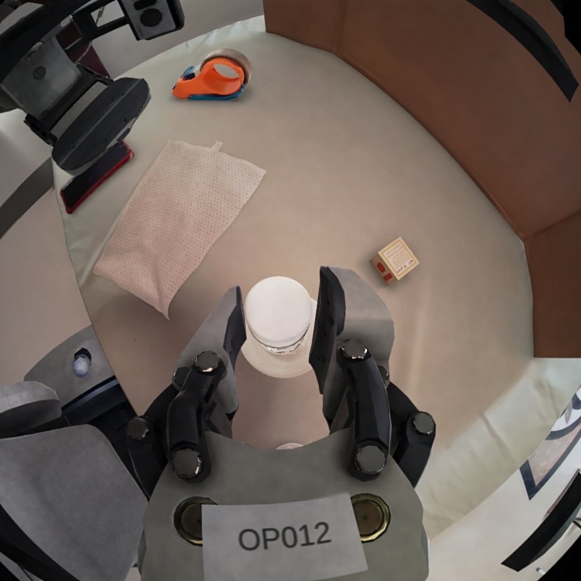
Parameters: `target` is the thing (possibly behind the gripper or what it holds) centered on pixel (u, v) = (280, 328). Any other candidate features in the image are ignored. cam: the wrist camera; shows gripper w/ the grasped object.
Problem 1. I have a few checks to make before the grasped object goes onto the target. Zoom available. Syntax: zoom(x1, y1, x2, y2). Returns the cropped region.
zoom(230, 240, 350, 360)
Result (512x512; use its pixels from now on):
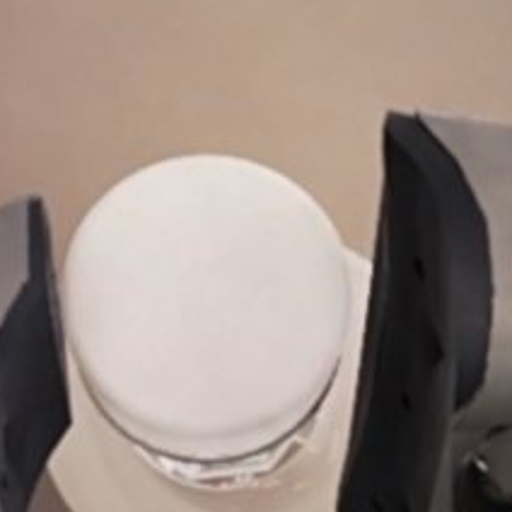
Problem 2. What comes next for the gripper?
Swing the grasped object's top 8 deg toward the bottom of the picture, pivoting on its lower end. Move the grasped object 0.10 cm right and 0.52 cm toward the bottom of the picture. Then slide it straight on.
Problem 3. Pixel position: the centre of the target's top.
(217, 377)
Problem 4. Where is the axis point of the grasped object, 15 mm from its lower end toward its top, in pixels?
(205, 301)
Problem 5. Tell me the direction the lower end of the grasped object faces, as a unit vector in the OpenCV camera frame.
[-0.02, 0.30, 0.95]
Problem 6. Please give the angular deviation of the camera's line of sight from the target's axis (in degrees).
3
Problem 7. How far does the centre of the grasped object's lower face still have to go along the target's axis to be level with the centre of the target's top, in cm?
Hard to tell from nearly end-on: about 0.40 to 2.00 cm. A side view would help.
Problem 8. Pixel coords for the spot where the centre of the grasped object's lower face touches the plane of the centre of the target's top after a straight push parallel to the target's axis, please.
(209, 335)
